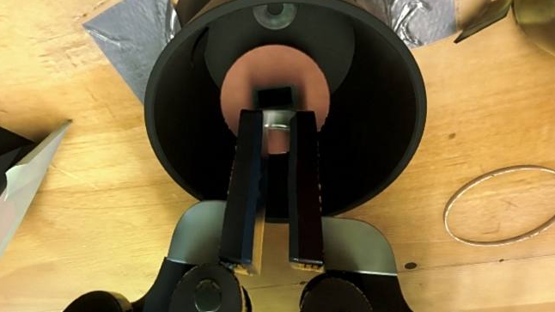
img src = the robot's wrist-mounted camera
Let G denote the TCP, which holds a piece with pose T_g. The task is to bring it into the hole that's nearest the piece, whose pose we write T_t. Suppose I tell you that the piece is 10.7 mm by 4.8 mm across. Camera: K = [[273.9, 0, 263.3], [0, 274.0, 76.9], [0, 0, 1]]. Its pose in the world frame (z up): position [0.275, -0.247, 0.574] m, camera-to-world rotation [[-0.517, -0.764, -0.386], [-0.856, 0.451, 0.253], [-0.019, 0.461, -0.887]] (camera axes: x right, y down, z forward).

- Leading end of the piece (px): (282, 124)
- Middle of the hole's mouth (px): (274, 99)
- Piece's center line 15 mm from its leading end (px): (280, 121)
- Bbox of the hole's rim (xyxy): [254, 85, 294, 112]
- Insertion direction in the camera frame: [0.05, 0.01, 1.00]
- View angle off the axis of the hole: 4.2 degrees
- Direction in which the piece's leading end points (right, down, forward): [0.10, 0.22, 0.97]

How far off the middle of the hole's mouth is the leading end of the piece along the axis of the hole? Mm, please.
Unclear from nearly end-on: about 1 to 13 mm. A look from the side would help.
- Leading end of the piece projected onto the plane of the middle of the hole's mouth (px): (281, 121)

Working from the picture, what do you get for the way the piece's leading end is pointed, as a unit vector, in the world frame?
[-0.60, 0.26, -0.76]

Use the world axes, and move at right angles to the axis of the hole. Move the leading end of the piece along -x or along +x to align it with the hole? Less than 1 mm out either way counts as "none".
+x

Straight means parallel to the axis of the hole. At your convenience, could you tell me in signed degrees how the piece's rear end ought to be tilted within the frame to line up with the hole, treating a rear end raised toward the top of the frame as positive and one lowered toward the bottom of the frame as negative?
-12.6°

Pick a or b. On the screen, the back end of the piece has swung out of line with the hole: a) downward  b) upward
b

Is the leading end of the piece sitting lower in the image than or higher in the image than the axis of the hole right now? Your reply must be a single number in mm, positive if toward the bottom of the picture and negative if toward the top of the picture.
8.6

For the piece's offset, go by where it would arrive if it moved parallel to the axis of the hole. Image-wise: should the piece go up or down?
Up

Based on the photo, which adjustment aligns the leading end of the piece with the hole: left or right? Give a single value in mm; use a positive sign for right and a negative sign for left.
-2.8

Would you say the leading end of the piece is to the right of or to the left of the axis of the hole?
Right

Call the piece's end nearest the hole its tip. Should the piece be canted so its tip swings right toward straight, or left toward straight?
Left

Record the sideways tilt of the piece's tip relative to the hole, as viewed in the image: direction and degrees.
Right, 3.1°

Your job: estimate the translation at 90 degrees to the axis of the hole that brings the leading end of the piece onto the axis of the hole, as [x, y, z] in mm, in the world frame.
[7.9, -1.4, -4.1]

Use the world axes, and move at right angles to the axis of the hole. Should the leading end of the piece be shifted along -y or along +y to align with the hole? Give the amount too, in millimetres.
-y, 1.4 mm

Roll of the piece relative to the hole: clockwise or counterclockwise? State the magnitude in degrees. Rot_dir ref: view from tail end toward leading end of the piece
Clockwise, 10.5 degrees

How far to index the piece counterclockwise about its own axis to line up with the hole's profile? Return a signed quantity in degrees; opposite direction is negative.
10.5
